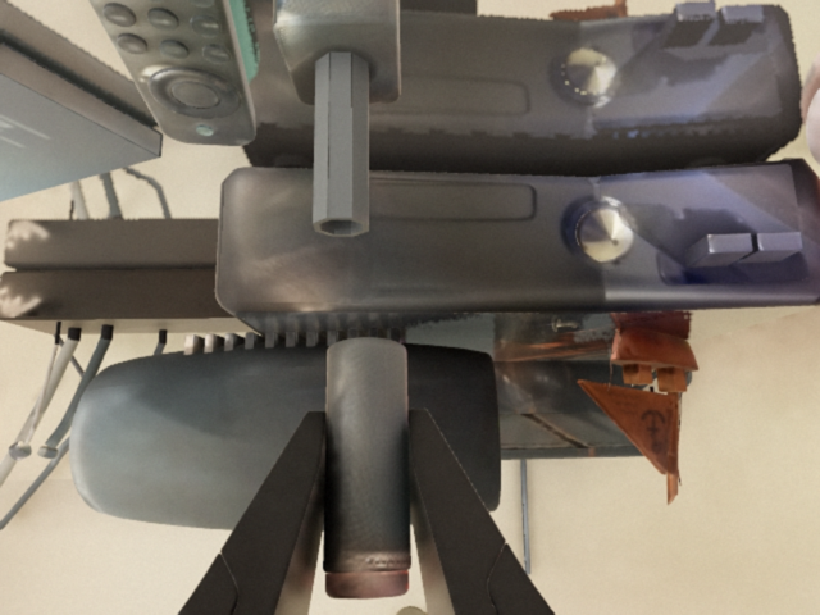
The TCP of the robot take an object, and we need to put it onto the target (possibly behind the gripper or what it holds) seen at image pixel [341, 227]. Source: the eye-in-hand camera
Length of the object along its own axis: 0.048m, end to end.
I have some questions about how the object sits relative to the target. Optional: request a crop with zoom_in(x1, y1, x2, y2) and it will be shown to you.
zoom_in(120, 135, 600, 615)
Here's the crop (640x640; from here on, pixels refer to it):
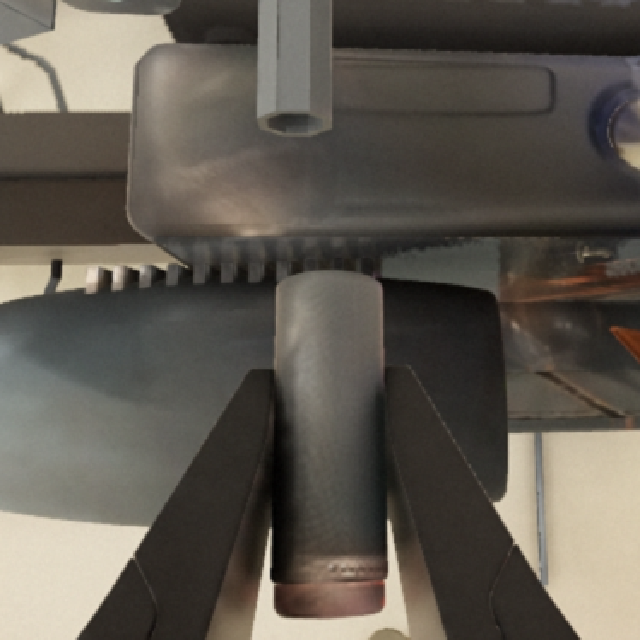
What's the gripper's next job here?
Swing the object's tail end 13 deg away from the camera, pivoting on its leading end. Shift the object 5.7 mm left and 2.5 mm towards the camera. Then push it straight on.
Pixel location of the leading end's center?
(329, 289)
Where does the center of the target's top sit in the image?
(295, 123)
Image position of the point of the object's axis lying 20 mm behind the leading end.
(329, 413)
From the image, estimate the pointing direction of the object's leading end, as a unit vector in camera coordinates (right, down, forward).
[-0.03, -0.91, 0.42]
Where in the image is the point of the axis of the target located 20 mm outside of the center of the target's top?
(294, 241)
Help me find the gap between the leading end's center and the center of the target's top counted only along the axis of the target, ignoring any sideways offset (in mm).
27.4
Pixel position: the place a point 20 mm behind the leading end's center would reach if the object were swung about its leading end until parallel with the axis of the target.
(329, 415)
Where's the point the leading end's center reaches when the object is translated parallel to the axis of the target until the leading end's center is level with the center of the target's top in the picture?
(329, 129)
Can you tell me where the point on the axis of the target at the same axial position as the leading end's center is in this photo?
(293, 287)
